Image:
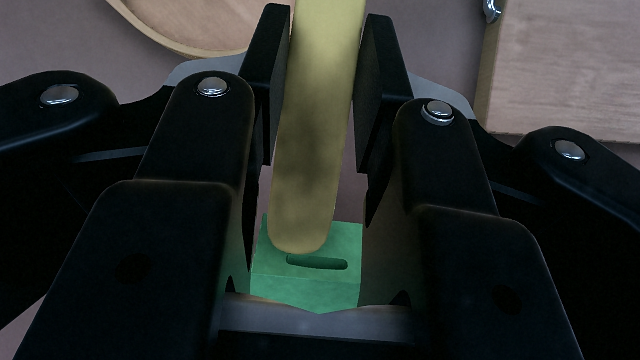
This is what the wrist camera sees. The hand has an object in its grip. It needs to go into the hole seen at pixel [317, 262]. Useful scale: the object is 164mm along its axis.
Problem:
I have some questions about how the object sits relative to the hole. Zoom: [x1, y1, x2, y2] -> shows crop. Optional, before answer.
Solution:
[160, 20, 480, 340]
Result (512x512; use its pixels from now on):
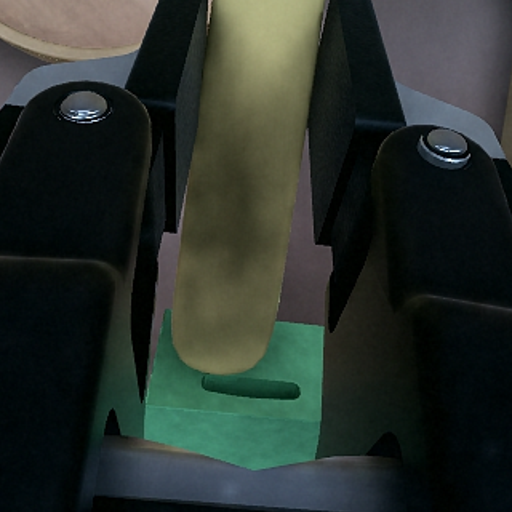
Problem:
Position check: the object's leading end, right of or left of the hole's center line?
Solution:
left
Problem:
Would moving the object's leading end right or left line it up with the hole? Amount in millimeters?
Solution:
9.6 mm right
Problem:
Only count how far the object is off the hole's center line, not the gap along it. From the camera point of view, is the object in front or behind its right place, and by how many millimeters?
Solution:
Behind, 2.0 mm
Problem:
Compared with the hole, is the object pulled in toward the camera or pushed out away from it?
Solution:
Pushed out
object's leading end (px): [216, 371]
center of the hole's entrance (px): [251, 387]
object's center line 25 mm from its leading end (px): [227, 297]
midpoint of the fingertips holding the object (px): [262, 45]
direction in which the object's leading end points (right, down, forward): [-0.15, 0.81, 0.57]
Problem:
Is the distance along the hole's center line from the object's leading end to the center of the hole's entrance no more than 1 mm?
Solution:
yes
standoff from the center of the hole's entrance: 0.9 mm
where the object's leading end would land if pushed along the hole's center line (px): [215, 373]
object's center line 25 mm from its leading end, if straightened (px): [226, 305]
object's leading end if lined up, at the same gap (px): [251, 385]
